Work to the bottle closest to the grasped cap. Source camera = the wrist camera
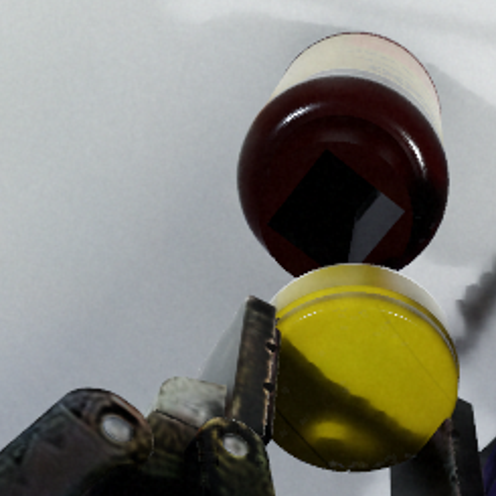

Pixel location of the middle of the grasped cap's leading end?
(353, 352)
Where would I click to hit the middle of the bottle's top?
(335, 217)
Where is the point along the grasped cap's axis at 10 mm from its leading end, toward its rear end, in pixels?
(354, 379)
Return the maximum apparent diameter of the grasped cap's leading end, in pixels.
199 px
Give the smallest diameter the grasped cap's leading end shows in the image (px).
168 px
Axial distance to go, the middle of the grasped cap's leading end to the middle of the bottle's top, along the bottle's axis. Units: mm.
23.0 mm
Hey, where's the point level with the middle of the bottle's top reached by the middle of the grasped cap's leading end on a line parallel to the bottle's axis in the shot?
(358, 308)
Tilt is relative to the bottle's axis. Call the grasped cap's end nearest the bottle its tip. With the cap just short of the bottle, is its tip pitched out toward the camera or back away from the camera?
Out toward the camera
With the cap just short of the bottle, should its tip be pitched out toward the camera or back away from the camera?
Back away from the camera
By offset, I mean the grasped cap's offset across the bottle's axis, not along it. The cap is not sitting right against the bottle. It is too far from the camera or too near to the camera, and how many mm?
Too far from the camera, by 19.6 mm.
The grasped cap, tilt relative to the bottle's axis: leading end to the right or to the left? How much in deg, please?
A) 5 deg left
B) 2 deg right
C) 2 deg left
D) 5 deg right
A
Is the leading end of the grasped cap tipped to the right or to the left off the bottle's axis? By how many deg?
left, 5 deg
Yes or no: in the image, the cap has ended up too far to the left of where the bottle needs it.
No
